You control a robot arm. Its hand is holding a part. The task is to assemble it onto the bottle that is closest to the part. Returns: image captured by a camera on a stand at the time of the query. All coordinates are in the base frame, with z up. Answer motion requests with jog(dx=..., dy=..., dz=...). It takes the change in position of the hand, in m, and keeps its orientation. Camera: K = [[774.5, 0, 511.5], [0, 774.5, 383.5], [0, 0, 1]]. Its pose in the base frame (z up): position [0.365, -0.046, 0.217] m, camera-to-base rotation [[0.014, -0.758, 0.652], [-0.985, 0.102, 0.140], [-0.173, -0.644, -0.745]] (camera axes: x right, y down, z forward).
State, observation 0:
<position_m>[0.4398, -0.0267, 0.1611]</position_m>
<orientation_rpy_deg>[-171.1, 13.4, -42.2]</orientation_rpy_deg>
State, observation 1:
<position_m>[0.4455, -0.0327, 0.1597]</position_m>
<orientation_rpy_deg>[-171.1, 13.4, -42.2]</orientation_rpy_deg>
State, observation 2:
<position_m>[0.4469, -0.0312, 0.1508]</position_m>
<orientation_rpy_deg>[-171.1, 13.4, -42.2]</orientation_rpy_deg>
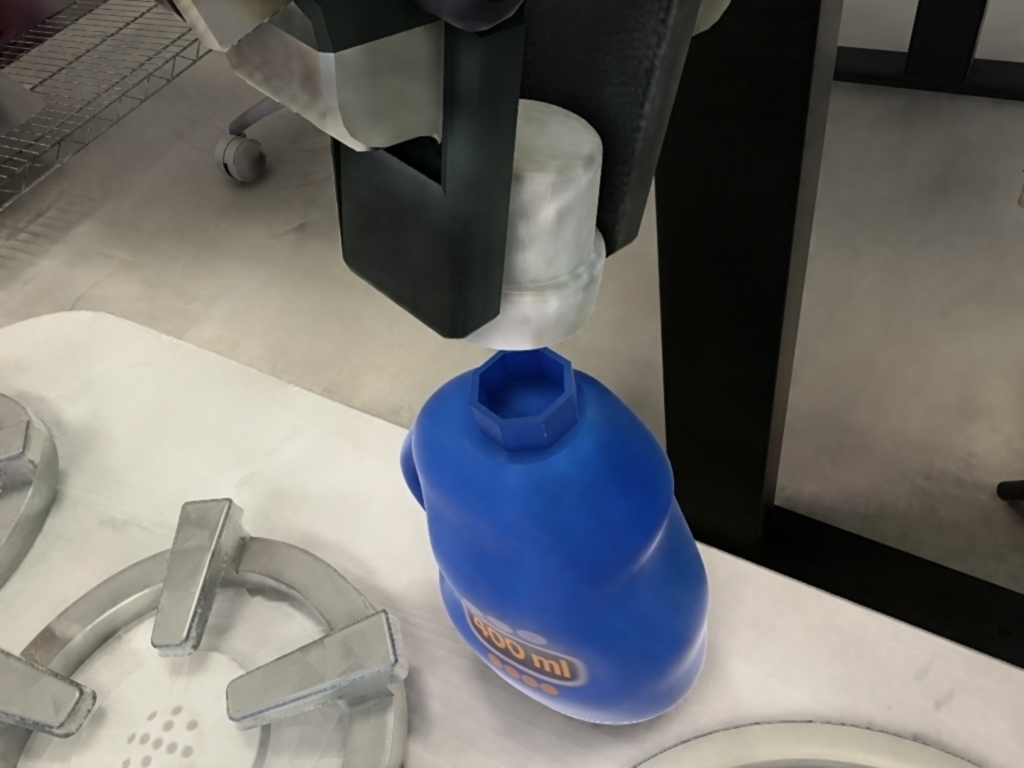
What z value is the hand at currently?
0.1508 m

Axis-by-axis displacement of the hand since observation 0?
[0.0071, -0.0045, -0.0103]

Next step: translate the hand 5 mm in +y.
jog(dx=0.0000, dy=0.0050, dz=0.0000)
